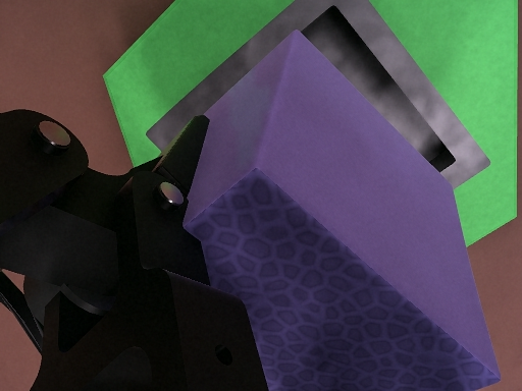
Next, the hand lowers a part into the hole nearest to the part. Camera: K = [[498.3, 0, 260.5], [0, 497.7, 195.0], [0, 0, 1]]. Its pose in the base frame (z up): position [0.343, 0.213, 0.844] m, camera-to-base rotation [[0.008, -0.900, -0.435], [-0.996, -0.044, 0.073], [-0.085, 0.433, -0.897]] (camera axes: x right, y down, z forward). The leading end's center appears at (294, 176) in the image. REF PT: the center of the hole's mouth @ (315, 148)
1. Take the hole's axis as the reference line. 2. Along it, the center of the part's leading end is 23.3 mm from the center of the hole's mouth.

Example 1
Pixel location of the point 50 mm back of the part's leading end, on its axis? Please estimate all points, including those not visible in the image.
(270, 316)
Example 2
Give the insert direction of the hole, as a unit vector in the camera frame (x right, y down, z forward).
[0.08, -0.43, 0.90]
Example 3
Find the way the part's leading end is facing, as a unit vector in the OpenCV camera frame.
[0.15, -0.59, 0.79]
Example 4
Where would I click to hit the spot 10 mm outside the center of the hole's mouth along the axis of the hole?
(315, 160)
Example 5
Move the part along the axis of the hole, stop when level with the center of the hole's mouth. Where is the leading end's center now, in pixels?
(296, 147)
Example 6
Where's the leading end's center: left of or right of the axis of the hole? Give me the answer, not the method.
Left
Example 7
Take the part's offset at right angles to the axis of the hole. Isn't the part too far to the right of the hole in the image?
No
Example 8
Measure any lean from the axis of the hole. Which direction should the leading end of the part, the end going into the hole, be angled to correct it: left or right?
left
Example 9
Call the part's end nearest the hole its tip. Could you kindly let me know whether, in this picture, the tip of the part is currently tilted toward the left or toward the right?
The tip is tilted toward the right.
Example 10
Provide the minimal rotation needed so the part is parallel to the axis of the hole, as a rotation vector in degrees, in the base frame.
[4, 11, 0]
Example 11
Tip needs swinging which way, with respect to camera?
Away from the camera.
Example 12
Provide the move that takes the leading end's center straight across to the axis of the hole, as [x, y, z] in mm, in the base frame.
[-0.1, -6.2, 0.0]
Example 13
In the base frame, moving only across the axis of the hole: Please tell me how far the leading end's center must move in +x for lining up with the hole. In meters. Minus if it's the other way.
-0.0001
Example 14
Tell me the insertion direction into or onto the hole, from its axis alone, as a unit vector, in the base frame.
[0.00, 0.00, -1.00]
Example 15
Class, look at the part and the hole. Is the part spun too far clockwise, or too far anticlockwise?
anticlockwise
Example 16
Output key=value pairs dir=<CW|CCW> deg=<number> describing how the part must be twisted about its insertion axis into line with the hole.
dir=CW deg=4
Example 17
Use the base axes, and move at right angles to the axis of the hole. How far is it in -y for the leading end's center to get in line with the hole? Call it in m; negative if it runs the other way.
0.0062
